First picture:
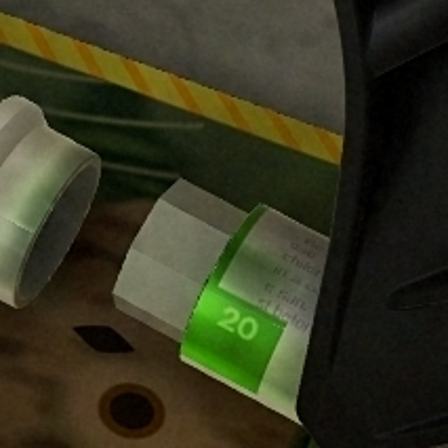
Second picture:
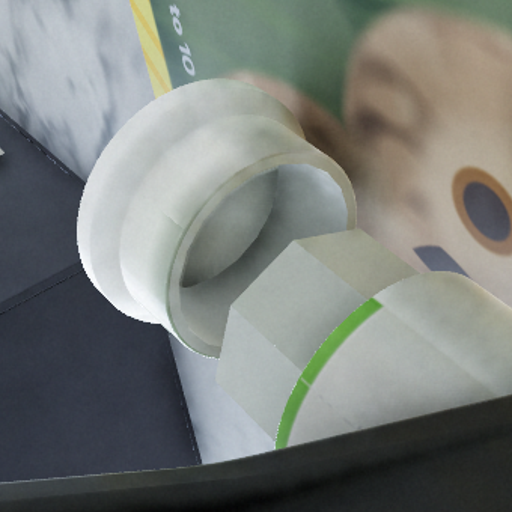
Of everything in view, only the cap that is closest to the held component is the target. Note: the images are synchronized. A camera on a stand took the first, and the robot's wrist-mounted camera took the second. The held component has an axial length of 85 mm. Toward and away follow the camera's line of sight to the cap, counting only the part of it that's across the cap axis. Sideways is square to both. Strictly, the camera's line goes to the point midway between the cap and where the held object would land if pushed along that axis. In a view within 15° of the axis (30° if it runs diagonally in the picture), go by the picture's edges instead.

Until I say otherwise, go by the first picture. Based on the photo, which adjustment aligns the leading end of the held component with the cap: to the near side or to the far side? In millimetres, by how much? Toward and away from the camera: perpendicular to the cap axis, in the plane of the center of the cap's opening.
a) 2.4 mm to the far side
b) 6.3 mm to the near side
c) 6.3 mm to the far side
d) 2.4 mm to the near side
a
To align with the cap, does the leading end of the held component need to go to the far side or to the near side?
far side
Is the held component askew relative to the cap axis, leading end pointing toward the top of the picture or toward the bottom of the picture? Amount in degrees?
0°
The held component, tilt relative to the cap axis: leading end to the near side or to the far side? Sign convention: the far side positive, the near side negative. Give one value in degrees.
+1
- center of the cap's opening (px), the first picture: (58, 231)
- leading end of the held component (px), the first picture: (147, 242)
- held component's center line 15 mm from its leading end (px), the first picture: (227, 285)
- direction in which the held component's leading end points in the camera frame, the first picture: [-0.88, -0.45, 0.18]
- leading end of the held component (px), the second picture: (305, 322)
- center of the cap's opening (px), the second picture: (267, 257)
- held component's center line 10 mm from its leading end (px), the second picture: (363, 373)
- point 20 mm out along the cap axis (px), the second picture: (374, 344)
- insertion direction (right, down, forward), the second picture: [-0.61, -0.40, 0.68]
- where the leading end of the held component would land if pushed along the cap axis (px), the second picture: (229, 259)
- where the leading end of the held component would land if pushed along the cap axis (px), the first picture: (71, 201)
